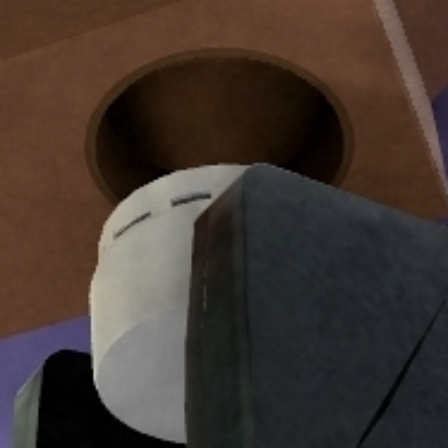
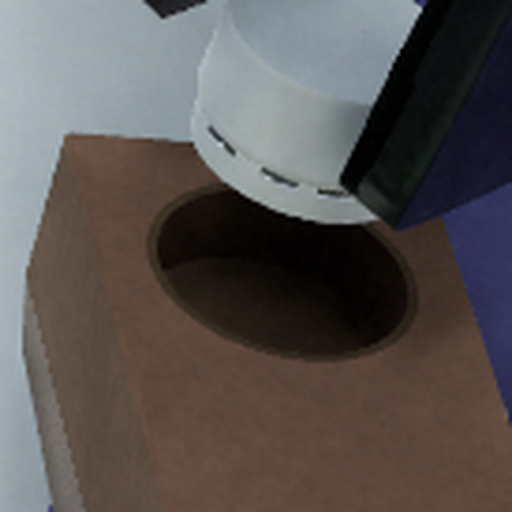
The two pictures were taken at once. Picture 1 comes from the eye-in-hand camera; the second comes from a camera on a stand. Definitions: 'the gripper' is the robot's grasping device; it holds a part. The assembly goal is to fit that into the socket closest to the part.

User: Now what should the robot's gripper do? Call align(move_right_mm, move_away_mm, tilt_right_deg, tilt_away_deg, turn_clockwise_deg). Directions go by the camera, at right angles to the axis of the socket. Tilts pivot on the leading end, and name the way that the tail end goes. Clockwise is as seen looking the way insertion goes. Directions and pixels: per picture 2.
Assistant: align(1.6, 0.2, -2, -3, 0)
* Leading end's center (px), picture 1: (220, 245)
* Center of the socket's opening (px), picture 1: (220, 152)
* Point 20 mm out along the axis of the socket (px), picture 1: (225, 321)
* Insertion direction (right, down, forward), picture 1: [-0.05, -0.72, 0.69]
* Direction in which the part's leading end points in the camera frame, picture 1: [-0.09, -0.74, 0.66]
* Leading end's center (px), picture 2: (300, 153)
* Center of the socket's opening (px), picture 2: (283, 270)
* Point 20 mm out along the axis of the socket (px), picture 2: (337, 97)
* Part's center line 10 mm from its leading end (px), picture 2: (332, 64)
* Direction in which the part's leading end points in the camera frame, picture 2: [-0.26, 0.79, 0.55]
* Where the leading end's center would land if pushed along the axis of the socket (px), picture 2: (265, 266)
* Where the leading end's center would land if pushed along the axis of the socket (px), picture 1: (217, 140)
